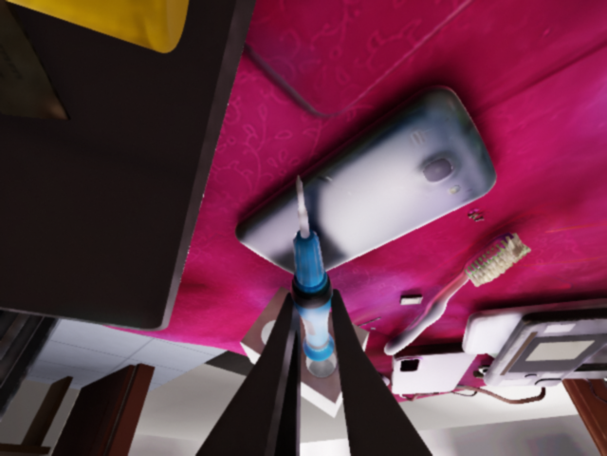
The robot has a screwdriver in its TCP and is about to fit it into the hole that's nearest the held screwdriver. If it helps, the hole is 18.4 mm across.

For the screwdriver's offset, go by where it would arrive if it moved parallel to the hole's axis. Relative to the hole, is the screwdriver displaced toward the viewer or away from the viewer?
Away from the viewer

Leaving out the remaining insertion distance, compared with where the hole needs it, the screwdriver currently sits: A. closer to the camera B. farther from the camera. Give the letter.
B

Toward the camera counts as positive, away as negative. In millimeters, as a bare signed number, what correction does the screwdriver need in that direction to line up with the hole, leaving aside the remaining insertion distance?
2.0

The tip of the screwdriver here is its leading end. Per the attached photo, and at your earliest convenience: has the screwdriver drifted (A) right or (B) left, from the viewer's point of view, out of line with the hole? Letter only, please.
B
